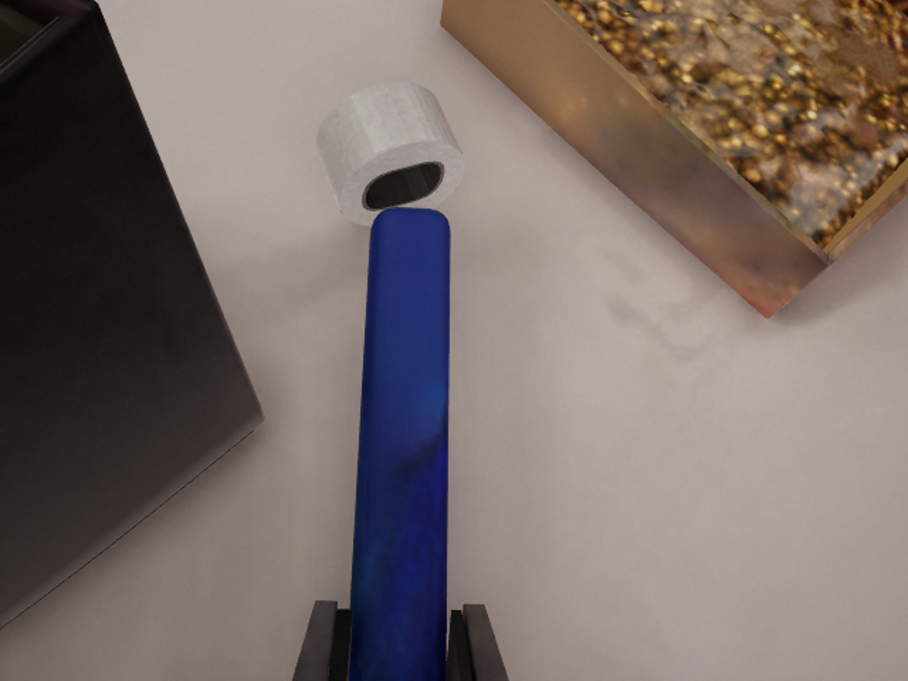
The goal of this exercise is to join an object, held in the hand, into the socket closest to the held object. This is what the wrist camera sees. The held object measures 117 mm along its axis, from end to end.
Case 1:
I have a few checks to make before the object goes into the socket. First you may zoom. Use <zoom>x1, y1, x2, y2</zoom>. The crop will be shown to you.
<zoom>150, 80, 550, 480</zoom>
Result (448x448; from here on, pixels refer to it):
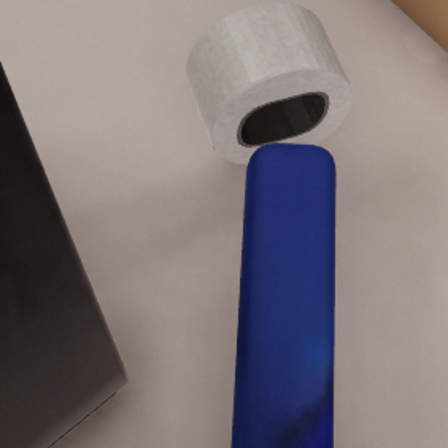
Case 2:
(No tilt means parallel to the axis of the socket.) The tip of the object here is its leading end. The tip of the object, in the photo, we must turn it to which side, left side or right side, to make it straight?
left
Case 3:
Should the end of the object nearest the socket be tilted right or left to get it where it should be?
left
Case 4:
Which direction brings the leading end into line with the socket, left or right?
Right
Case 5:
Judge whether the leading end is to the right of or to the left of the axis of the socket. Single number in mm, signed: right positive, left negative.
-0.9
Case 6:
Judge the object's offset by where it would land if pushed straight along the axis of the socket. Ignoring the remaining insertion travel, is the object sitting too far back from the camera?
No.
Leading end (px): (291, 149)
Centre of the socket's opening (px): (283, 120)
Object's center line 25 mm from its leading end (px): (288, 256)
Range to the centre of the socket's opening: 19.0 cm
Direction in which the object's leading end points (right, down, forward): [0.01, -0.93, 0.36]
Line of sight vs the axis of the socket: 58°
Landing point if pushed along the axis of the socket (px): (276, 114)
